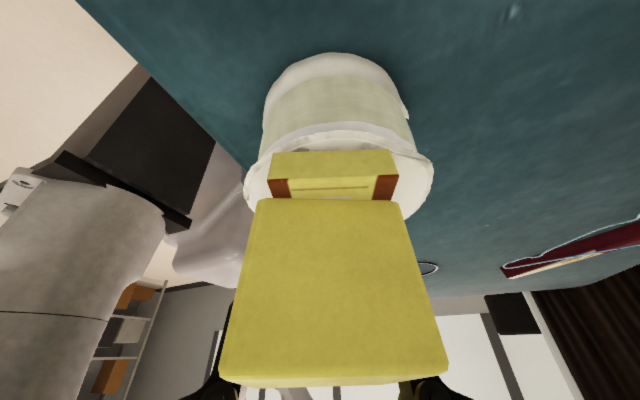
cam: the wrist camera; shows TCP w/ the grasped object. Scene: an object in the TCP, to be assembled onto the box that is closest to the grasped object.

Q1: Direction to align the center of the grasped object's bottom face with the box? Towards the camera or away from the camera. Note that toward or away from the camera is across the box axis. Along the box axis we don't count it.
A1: Away
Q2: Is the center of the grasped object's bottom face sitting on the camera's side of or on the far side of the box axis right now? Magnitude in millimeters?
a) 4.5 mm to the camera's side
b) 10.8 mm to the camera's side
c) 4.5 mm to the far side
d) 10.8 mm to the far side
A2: b
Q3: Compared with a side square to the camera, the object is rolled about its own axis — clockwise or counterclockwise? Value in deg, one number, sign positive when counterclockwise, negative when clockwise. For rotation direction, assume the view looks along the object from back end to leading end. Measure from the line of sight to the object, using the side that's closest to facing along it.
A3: -6
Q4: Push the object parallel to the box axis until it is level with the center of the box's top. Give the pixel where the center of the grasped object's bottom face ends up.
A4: (323, 229)
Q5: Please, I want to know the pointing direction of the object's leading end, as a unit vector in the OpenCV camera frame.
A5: [-0.02, -0.75, 0.66]
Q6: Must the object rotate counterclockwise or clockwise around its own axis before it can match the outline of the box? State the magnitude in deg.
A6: 7 deg counterclockwise
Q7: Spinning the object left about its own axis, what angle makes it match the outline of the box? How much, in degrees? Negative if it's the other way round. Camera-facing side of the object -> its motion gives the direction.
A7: 7
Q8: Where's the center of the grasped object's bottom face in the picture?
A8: (323, 236)
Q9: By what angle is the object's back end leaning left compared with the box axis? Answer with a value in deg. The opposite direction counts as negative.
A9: -1
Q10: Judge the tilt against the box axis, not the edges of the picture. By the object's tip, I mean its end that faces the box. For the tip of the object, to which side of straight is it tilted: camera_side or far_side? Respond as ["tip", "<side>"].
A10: ["tip", "far_side"]
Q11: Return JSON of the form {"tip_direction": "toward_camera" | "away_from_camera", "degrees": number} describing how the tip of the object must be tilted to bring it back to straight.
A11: {"tip_direction": "toward_camera", "degrees": 7}
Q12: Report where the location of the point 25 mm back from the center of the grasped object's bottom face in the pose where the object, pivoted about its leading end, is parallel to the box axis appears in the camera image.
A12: (324, 277)
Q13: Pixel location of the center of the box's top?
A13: (333, 236)
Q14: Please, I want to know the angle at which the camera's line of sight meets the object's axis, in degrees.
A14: 58
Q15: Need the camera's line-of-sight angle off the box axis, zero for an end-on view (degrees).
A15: 65
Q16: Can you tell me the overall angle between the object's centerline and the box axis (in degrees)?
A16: 7
